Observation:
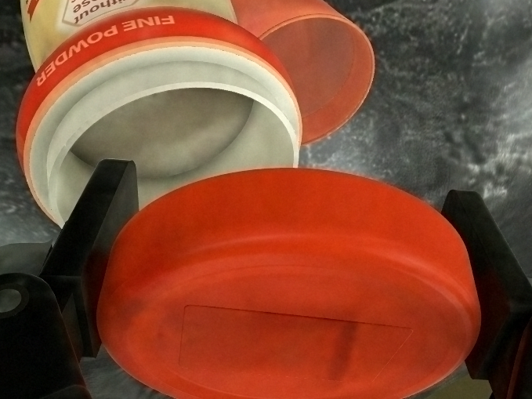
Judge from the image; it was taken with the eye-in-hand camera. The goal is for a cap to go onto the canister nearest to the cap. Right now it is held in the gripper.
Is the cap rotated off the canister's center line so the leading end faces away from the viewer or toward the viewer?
away

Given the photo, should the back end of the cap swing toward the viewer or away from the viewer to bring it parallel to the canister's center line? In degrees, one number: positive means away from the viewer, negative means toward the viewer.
3

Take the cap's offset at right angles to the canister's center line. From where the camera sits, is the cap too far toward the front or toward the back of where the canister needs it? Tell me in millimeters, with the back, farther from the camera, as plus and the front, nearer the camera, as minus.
-1.2 mm
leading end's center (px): [289, 290]
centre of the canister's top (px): [185, 185]
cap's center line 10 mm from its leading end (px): [289, 334]
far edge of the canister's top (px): [214, 252]
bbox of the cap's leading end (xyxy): [110, 166, 468, 364]
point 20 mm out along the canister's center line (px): [203, 244]
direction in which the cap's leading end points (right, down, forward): [-0.01, -0.71, 0.70]

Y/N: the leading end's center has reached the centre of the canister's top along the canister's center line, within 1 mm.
no
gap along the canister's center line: 40.4 mm
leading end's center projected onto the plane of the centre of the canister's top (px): [236, 164]
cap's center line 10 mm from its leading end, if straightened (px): [307, 331]
